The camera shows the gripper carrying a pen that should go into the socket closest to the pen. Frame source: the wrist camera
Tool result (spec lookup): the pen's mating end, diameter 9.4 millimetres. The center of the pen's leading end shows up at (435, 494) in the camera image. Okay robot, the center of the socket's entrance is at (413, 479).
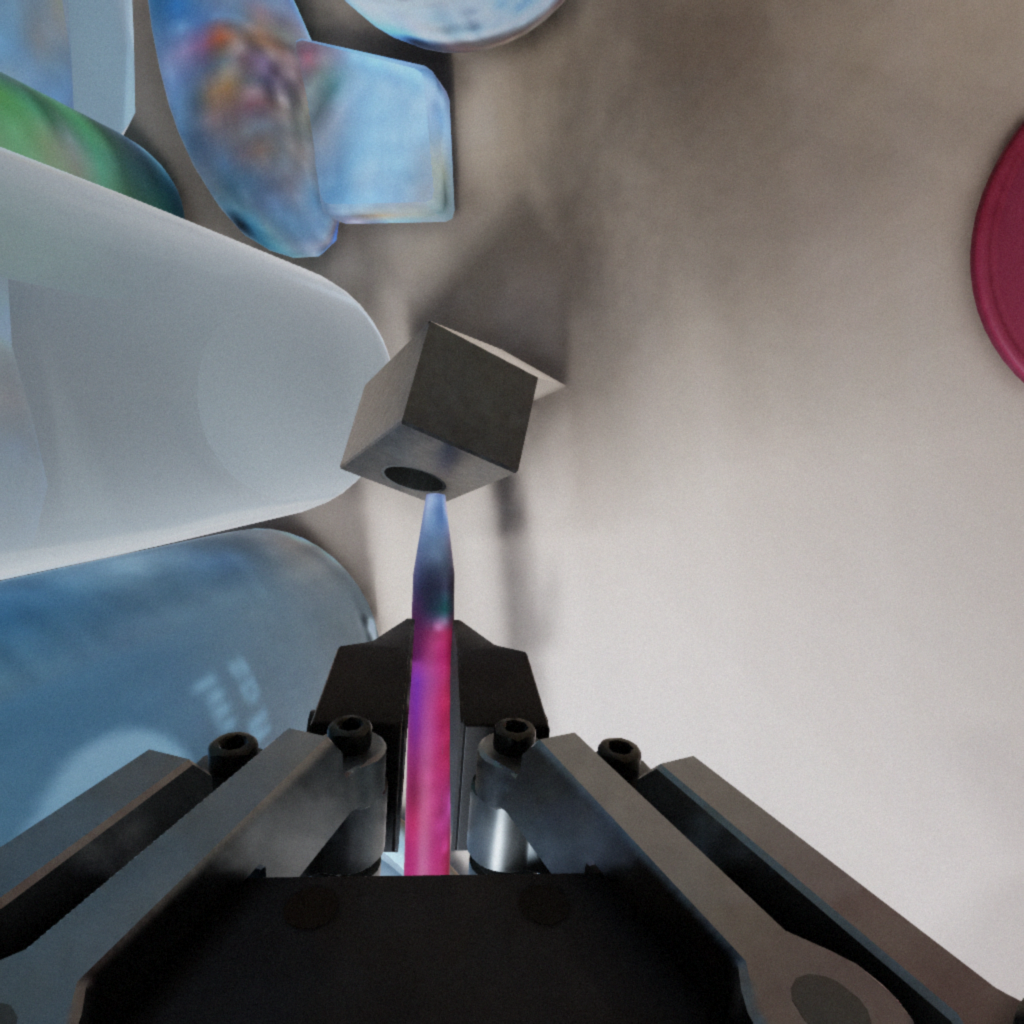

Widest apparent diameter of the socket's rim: 61 px
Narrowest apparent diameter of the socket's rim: 20 px
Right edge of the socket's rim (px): (443, 487)
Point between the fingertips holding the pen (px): (433, 628)
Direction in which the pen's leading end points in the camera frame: [0.01, -0.99, 0.12]
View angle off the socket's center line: 71°
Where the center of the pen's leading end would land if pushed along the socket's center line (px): (439, 479)
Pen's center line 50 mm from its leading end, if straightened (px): (379, 714)

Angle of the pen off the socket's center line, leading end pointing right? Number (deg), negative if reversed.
-13

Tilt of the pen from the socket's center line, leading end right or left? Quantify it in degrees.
Left, 13°

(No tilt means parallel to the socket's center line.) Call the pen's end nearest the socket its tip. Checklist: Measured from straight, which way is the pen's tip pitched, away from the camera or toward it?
The tip is pitched 10° toward the camera.

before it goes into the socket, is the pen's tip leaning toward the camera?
yes

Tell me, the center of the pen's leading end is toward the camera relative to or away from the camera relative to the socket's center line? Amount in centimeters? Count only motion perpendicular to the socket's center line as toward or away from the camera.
Toward, 0.5 cm

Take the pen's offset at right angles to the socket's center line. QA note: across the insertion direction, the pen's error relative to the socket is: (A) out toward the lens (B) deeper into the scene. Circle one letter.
A
